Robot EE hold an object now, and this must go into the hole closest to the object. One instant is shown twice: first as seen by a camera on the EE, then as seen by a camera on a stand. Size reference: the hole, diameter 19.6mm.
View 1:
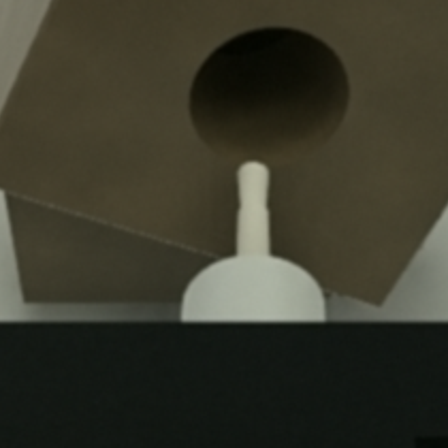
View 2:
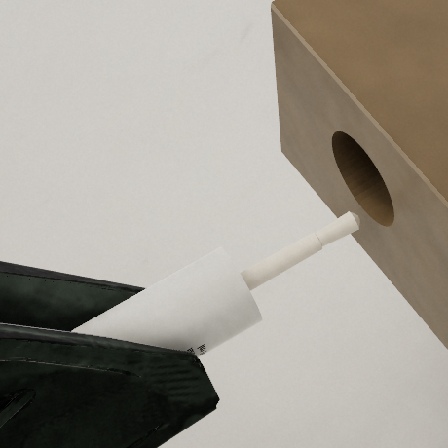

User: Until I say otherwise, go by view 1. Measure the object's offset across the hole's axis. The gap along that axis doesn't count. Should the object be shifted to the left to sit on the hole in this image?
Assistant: No
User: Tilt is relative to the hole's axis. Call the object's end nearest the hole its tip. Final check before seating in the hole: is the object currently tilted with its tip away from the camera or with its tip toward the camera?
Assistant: It is tilted with its tip 2° toward the camera.
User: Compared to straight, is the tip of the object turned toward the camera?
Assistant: Yes
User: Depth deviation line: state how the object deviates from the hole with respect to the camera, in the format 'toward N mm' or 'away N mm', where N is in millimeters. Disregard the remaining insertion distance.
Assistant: away 7.7 mm
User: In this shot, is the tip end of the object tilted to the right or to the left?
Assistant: It's tilted to the right.
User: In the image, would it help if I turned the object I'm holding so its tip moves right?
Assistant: No
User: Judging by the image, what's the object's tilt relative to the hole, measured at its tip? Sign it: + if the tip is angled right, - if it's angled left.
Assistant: 8°
